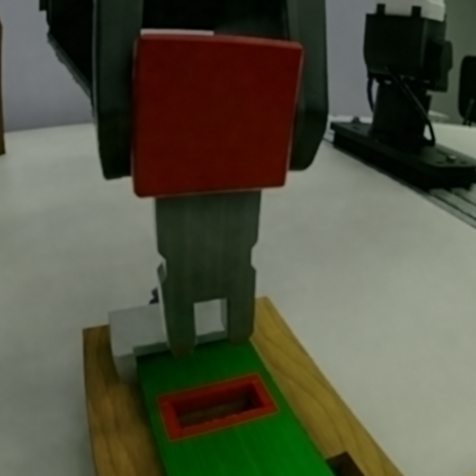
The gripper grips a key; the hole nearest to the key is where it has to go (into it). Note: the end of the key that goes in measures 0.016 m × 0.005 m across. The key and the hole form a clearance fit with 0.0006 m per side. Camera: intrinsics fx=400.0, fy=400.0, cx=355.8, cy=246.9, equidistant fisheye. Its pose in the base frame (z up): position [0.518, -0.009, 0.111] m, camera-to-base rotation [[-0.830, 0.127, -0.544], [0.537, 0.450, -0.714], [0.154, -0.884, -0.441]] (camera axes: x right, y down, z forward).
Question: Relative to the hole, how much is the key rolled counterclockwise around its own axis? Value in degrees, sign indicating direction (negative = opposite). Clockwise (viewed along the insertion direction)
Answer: -1
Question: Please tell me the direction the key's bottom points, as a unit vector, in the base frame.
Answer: [0.01, -0.01, -1.00]
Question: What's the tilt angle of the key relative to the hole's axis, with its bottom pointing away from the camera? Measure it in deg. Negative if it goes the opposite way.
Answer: 0
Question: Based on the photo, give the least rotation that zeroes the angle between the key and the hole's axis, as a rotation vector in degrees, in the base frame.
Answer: [0, 0, 0]
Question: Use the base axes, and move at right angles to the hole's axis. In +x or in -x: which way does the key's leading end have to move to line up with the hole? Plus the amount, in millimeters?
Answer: 0.5 mm +x
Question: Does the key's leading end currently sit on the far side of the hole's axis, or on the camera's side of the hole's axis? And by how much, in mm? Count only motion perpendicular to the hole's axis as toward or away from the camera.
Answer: 2.4 mm to the far side
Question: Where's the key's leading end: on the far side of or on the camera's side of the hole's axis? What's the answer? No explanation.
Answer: far side
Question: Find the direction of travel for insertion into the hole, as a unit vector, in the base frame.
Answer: [0.00, 0.00, -1.00]
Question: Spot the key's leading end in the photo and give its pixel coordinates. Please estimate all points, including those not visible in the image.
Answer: [210, 347]
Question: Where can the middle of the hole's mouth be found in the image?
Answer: [216, 405]
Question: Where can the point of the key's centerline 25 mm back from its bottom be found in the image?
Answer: [206, 223]
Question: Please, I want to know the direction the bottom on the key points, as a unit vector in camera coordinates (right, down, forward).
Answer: [-0.17, 0.88, 0.44]
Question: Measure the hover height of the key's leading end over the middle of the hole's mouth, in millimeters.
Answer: 13.6
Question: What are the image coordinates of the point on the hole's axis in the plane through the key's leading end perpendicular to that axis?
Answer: [211, 356]
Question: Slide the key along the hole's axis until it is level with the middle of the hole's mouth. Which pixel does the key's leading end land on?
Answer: [215, 396]
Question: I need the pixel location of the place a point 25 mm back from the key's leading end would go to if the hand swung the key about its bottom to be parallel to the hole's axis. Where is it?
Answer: [204, 222]
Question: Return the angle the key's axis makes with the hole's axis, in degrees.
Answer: 1
